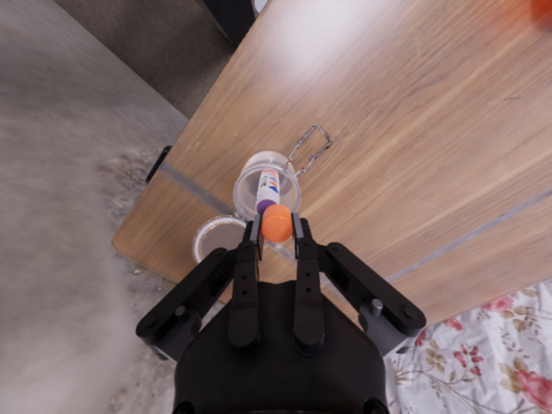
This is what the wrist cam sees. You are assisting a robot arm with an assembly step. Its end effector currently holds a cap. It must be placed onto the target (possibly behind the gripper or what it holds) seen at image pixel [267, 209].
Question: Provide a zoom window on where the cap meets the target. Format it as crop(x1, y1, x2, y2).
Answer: crop(230, 160, 330, 260)
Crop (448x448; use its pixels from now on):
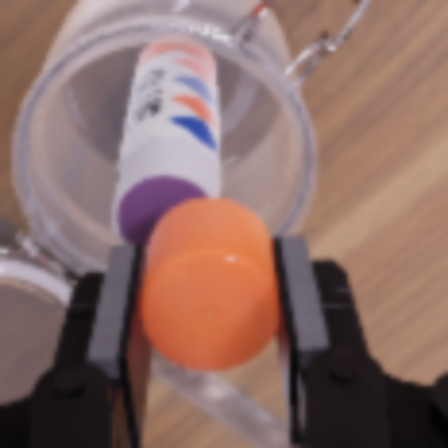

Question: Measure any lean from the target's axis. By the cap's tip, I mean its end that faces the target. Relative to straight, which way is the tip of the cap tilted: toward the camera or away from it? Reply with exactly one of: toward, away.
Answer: away

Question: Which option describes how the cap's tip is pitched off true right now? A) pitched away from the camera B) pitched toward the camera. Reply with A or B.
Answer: A

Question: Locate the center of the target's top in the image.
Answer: (166, 220)

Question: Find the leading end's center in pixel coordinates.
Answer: (210, 255)

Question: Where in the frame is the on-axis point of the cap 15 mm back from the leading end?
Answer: (210, 289)

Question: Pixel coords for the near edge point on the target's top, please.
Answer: (166, 171)

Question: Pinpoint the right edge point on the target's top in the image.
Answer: (220, 221)

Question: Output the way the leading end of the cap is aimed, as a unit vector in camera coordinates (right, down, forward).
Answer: [0.01, -0.41, 0.91]

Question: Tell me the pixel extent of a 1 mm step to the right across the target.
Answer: 4.3

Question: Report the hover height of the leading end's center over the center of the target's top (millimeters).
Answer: 13.9

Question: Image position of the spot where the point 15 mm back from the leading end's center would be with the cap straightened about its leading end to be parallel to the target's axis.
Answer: (211, 296)

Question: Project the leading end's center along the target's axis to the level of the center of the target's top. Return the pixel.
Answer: (209, 221)

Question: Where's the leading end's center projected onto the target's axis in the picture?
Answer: (163, 253)
